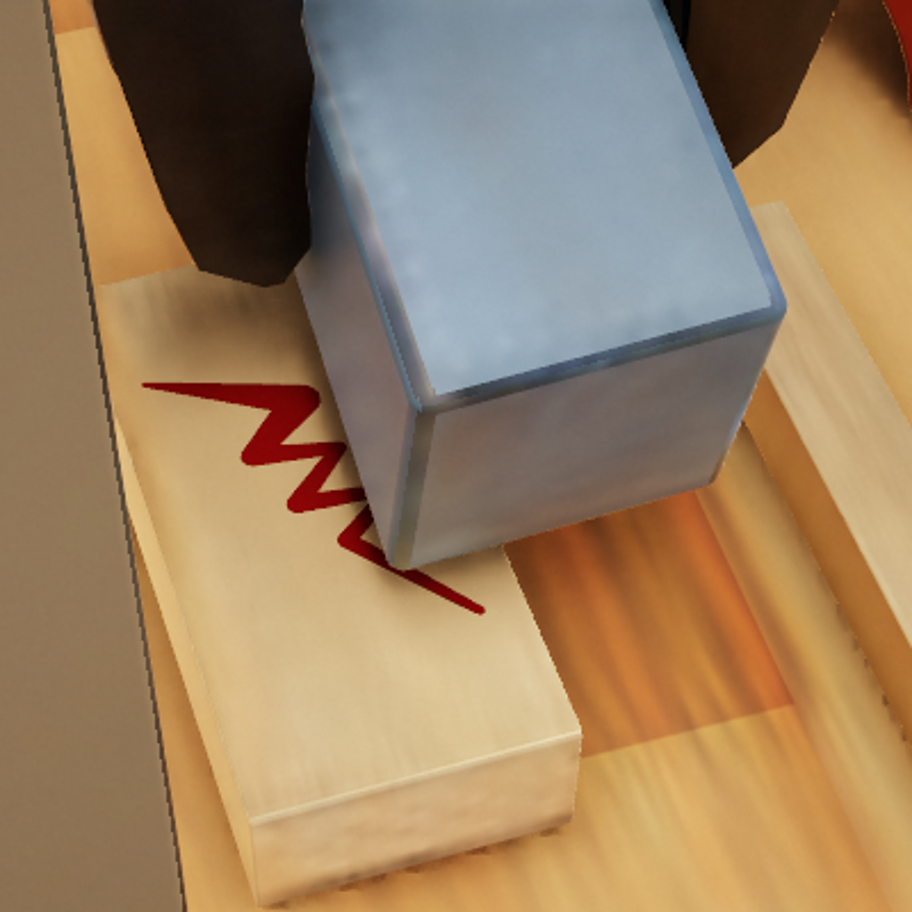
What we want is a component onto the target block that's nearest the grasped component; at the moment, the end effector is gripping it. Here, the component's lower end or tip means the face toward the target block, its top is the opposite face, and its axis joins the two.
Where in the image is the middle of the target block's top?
x=310, y=493
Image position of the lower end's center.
x=449, y=233
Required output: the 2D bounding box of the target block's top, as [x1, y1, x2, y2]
[69, 215, 589, 827]
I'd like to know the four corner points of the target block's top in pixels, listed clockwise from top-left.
x=69, y=287, x=362, y=215, x=589, y=732, x=248, y=827
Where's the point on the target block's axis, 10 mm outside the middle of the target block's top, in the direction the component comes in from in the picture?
x=307, y=421
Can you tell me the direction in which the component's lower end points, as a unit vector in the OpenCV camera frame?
[-0.04, 0.37, 0.93]
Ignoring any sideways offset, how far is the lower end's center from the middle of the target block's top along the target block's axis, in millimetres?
10.9 mm
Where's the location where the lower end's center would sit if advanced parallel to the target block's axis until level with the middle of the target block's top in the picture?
x=446, y=314
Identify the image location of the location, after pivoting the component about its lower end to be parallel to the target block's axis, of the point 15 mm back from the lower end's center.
x=453, y=108
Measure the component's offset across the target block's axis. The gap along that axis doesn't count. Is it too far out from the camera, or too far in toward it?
Too far out from the camera, 20.6 mm.
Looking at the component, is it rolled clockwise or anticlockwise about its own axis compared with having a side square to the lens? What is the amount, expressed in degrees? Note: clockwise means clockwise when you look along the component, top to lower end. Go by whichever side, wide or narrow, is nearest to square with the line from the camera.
29° anticlockwise
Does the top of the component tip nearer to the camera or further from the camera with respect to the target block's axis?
Nearer
